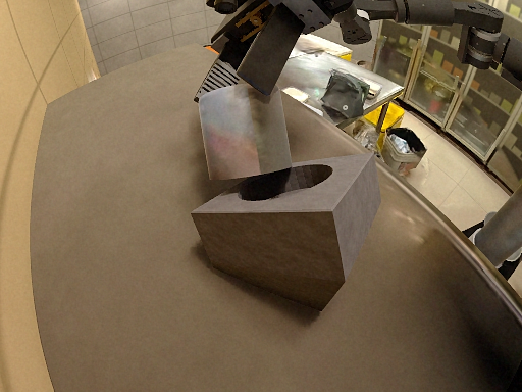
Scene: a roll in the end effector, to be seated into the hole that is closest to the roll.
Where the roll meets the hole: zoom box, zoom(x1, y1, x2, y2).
zoom(150, 50, 380, 280)
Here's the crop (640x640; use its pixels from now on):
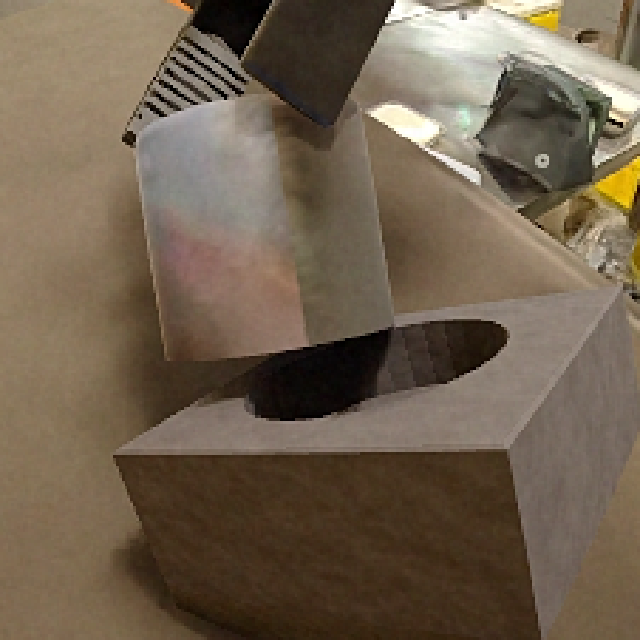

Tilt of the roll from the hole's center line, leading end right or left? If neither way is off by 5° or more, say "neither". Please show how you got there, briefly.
Leading end at (280, 339)
50 mm back along its center line: (248, 136)
If it were straight, that would be at (218, 140)
The difference has a component of 29.2 px right
At about 4.2 px/mm, that's 29.2 / 4.2 = 7.0 mm
Its back end leans asin(7.0 / 50) = 8° that way, so its leading end points left
So: left

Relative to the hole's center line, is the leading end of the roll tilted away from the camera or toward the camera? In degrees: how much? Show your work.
If it were straight, the roll would be seen about 79° from end-on
It's seen about 85° from end-on
Its back end leans 85 - 79 = 6° away from the camera, so its leading end points toward the camera
So: 6° toward

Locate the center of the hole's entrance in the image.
(374, 363)

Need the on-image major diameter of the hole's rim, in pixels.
274

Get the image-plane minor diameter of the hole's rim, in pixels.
72

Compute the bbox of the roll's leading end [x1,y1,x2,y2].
[166, 320, 394, 362]

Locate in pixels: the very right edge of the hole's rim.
(502, 325)

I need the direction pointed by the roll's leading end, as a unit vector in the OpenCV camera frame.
[0.15, 0.97, 0.18]

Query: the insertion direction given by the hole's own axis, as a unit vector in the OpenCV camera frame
[0.29, 0.92, 0.28]

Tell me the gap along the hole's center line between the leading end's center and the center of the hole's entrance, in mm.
5.2

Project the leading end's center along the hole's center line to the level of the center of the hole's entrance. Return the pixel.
(286, 359)

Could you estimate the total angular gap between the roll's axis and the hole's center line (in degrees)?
10
